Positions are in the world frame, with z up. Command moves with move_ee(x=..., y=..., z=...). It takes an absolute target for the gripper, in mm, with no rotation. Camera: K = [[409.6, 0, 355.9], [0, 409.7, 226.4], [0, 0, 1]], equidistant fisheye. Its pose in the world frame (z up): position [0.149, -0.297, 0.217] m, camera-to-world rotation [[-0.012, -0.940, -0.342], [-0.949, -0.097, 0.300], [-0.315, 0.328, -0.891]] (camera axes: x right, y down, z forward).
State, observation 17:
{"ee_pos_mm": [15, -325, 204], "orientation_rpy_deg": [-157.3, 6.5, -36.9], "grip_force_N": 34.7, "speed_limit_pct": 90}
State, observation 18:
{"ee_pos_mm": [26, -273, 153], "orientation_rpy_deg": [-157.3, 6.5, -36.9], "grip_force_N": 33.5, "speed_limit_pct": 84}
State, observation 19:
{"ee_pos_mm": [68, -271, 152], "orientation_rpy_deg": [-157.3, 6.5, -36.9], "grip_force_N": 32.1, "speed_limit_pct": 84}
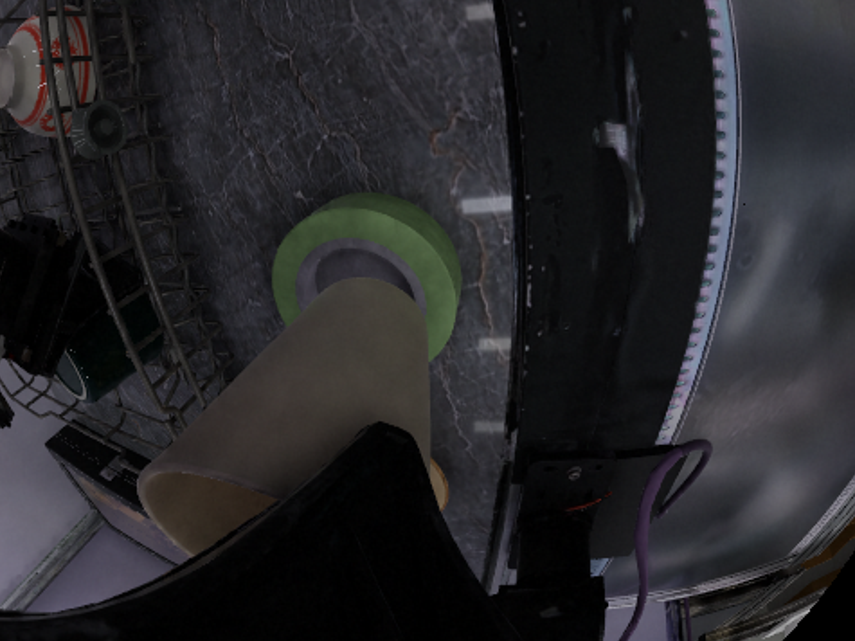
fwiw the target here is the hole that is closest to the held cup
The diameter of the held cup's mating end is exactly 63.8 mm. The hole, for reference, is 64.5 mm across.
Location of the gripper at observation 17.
[15, -325, 204]
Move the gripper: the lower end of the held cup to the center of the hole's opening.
move_ee(x=71, y=-259, z=134)
